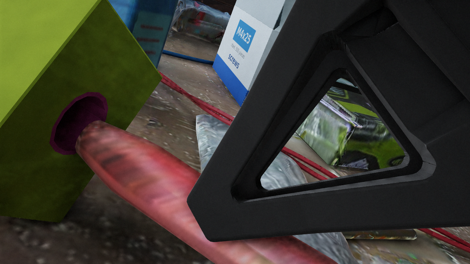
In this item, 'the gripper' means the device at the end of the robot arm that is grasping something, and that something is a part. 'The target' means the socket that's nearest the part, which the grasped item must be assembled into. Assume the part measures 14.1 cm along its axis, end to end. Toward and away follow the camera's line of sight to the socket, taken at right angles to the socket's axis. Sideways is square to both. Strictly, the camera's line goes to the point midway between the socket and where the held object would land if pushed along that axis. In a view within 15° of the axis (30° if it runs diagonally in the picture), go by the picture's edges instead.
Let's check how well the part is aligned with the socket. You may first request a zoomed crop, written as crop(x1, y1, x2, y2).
crop(10, 40, 220, 250)
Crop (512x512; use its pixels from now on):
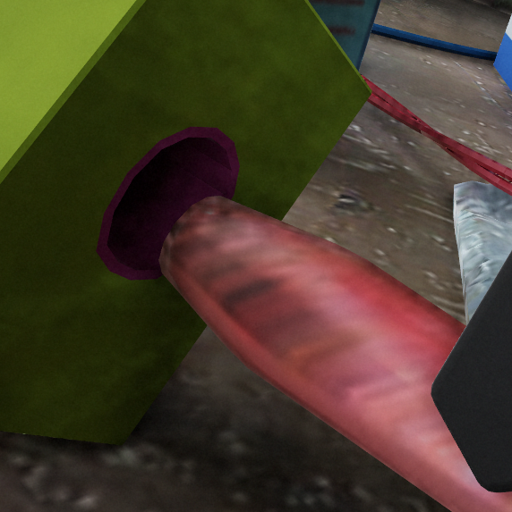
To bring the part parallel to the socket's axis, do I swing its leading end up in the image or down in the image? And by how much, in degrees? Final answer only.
1° down
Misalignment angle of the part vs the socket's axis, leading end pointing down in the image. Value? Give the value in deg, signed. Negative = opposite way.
-1
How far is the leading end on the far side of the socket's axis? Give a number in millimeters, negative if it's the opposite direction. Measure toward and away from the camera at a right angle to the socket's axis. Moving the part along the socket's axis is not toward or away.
+1.3
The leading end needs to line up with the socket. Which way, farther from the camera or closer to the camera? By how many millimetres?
1.3 mm closer
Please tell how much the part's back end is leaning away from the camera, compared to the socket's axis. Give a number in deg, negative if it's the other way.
+1
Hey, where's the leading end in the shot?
x=196, y=236
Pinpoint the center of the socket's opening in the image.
x=173, y=204
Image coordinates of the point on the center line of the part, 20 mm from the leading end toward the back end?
x=301, y=308
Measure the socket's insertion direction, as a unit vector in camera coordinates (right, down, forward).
[-0.84, -0.47, 0.27]
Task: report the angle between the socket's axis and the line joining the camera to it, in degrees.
54
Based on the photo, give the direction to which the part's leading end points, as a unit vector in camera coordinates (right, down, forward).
[-0.83, -0.49, 0.26]
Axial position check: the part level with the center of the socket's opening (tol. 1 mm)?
No
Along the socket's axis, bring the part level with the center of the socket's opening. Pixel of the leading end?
x=169, y=219
